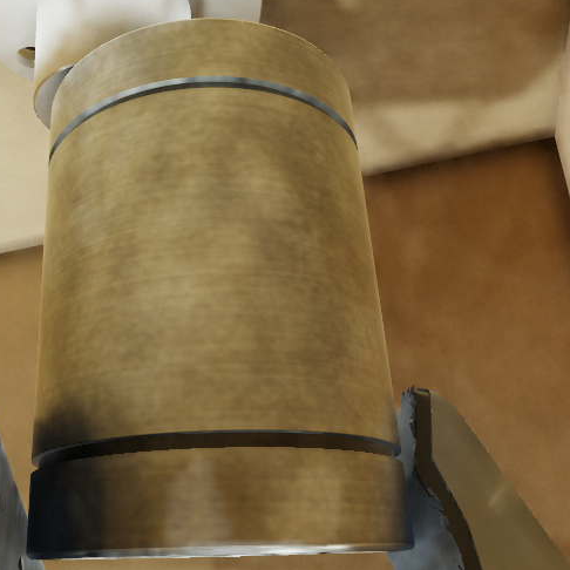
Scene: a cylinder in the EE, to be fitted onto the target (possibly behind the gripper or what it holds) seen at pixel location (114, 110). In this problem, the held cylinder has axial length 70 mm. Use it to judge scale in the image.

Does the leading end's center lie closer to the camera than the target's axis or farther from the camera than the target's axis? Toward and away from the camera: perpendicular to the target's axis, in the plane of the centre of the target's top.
Closer
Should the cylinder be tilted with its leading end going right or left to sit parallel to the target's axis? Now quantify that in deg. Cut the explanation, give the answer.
0.4° left
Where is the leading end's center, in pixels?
[200, 125]
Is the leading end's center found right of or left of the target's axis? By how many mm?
15.0 mm right
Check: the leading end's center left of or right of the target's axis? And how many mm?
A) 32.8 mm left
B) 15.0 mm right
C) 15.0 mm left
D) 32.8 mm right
B
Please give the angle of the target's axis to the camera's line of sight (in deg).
56.8
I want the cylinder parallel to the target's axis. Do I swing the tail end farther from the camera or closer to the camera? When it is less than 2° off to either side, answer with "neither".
Farther
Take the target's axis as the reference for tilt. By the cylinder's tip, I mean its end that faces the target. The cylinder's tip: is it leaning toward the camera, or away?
away
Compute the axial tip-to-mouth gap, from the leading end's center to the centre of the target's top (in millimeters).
3.9
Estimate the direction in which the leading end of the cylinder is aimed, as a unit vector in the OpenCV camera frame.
[-0.02, -0.93, 0.37]
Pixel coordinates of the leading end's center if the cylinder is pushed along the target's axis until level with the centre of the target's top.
[199, 106]
